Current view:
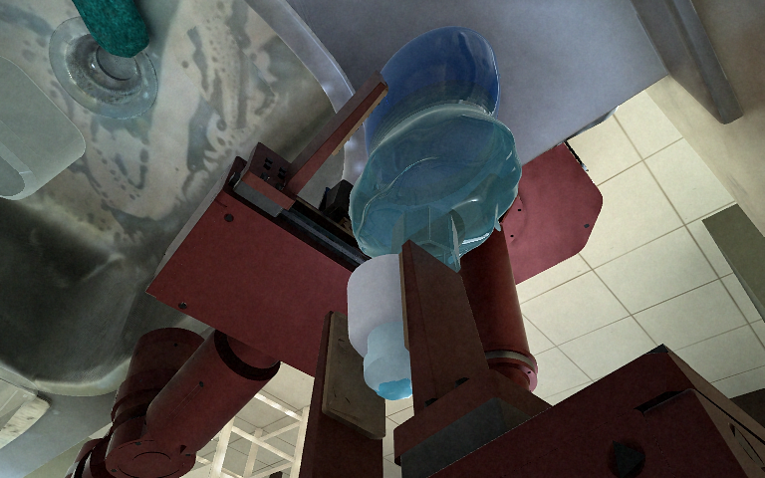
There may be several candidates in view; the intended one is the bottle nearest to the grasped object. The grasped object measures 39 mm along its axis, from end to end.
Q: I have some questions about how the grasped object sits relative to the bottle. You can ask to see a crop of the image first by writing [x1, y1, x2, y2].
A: [340, 180, 550, 390]
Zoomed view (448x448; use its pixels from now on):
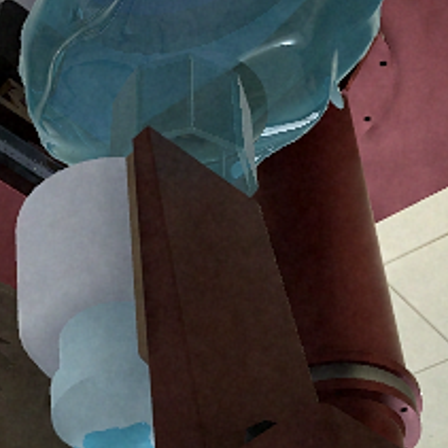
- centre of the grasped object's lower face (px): (111, 229)
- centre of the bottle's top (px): (183, 182)
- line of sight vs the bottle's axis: 44 degrees
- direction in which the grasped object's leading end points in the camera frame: [-0.07, -0.63, 0.78]
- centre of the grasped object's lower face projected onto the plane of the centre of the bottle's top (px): (113, 179)
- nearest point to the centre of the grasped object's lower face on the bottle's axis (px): (184, 233)

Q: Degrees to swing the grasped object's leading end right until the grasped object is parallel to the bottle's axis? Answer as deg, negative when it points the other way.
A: 7

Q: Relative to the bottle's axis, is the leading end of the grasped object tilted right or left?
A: left

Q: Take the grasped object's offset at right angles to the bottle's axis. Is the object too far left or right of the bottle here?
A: left

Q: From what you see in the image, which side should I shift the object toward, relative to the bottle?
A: The right
